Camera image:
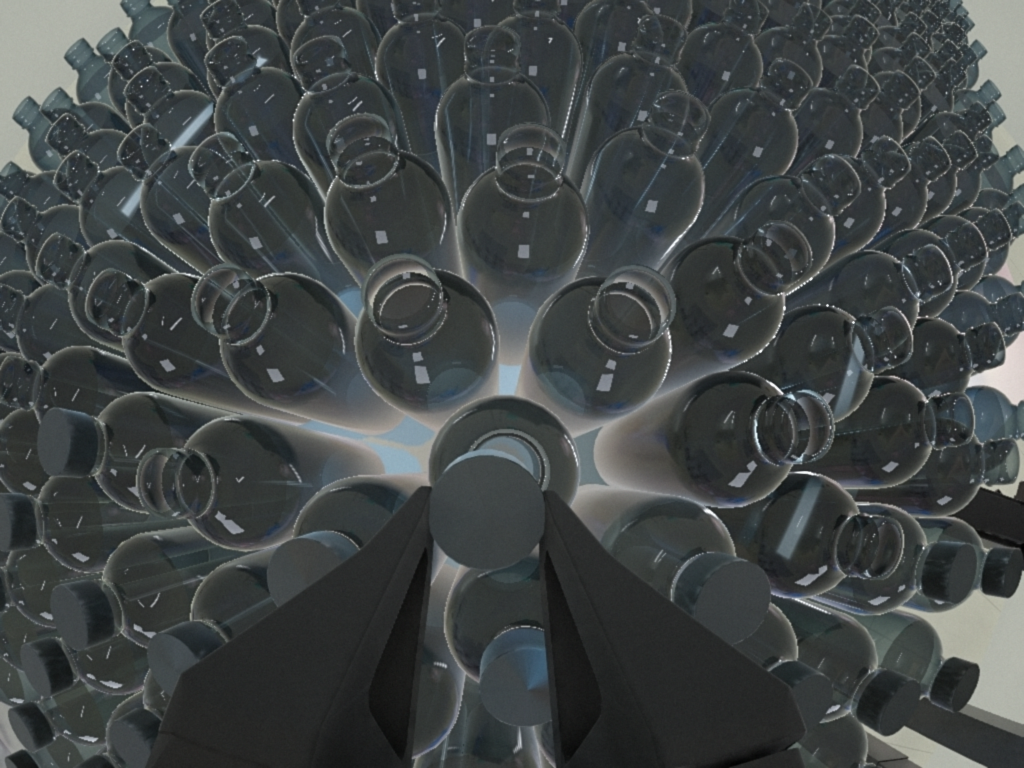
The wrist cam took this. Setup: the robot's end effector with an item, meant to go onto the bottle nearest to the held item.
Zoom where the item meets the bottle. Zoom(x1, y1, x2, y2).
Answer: zoom(410, 410, 620, 620)
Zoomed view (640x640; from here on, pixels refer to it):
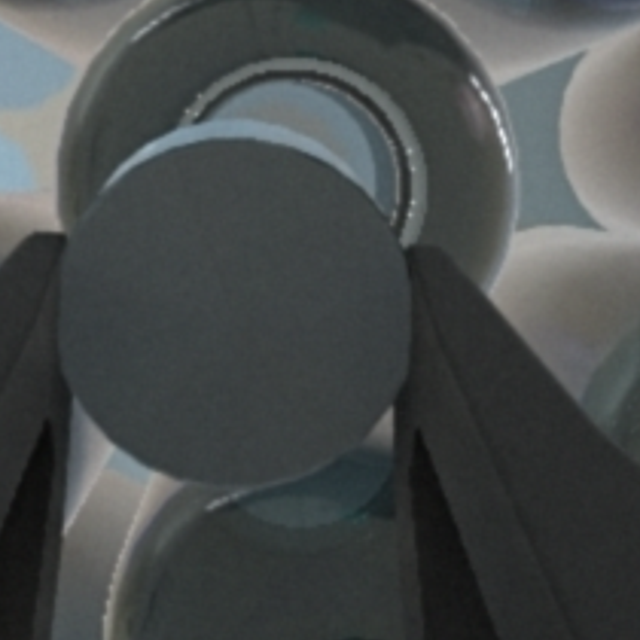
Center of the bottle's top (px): [295, 188]
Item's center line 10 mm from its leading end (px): [234, 301]
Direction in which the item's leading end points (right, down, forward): [-0.05, 0.06, 1.00]
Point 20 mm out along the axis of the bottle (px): [300, 191]
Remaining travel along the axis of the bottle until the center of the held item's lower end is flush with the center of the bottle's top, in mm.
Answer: Hard to tell when looking along the axis: probably 0 to 8 mm. A look from the side would settle it.
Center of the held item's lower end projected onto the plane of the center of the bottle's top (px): [236, 273]
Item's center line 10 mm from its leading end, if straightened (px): [232, 286]
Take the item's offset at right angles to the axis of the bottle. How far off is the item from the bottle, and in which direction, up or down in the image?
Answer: 8 mm down
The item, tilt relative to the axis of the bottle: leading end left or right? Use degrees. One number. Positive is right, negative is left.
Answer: -1
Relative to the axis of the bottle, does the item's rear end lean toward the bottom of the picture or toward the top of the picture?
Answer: Down
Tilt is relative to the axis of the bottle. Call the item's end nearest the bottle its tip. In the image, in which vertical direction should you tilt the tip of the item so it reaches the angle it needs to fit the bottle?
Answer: Down
